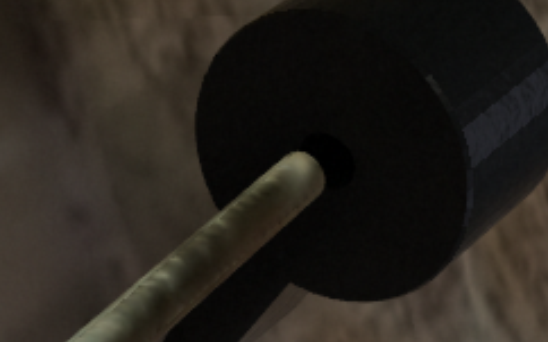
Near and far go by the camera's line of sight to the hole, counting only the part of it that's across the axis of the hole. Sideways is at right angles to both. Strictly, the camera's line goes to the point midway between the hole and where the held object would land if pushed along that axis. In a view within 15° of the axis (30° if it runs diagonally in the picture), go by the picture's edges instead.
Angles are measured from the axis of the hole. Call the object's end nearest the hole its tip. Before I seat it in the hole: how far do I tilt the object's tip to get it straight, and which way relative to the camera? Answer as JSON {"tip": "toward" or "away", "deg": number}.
{"tip": "away", "deg": 4}

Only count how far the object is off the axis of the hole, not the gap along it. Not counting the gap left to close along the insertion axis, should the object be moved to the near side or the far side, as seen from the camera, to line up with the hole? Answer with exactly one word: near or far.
far
